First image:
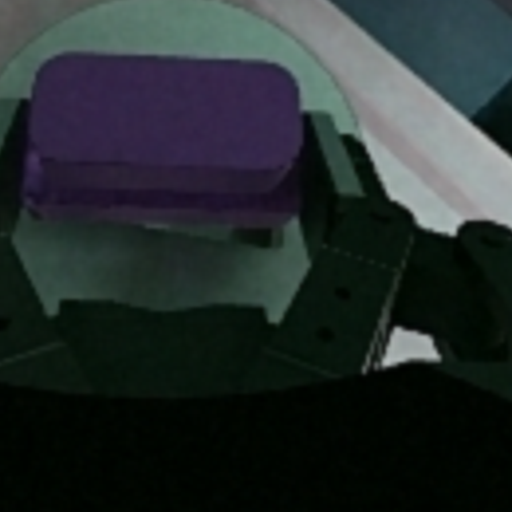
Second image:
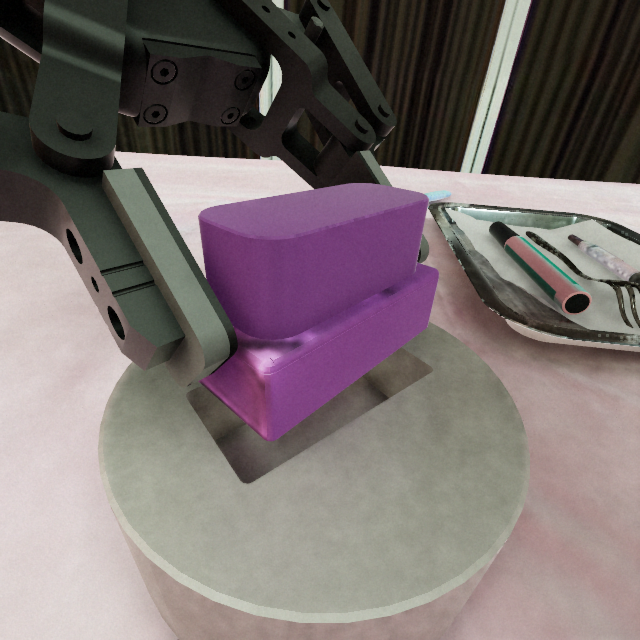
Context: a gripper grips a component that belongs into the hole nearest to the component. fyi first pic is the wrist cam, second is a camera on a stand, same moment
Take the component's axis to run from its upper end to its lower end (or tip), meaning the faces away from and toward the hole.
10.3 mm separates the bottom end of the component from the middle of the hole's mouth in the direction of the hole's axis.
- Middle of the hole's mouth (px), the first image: (169, 167)
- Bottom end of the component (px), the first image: (162, 161)
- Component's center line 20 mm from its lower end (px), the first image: (165, 136)
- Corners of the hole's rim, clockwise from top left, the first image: (65, 90), (295, 132), (282, 251), (33, 205)
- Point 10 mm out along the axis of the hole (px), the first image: (170, 155)
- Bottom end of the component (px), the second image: (321, 345)
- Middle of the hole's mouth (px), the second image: (318, 380)
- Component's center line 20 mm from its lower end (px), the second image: (325, 278)
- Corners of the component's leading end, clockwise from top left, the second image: (185, 370), (349, 292), (429, 326), (269, 445)
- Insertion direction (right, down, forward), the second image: [-0.06, 0.84, 0.53]
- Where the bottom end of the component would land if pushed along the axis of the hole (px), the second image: (319, 374)
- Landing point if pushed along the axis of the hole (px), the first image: (161, 173)
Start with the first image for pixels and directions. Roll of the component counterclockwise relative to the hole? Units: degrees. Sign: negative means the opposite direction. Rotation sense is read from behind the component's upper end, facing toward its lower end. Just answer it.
8.3
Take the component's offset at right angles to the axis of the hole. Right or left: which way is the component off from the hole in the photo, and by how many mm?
Left, 2 mm
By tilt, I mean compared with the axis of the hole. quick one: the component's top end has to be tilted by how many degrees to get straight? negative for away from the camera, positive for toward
-1.8°
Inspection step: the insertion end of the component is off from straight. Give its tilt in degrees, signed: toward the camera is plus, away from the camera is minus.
-1.8°
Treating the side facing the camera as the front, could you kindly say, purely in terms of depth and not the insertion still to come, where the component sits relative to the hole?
In front of it
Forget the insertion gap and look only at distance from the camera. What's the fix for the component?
Move it away from the camera.
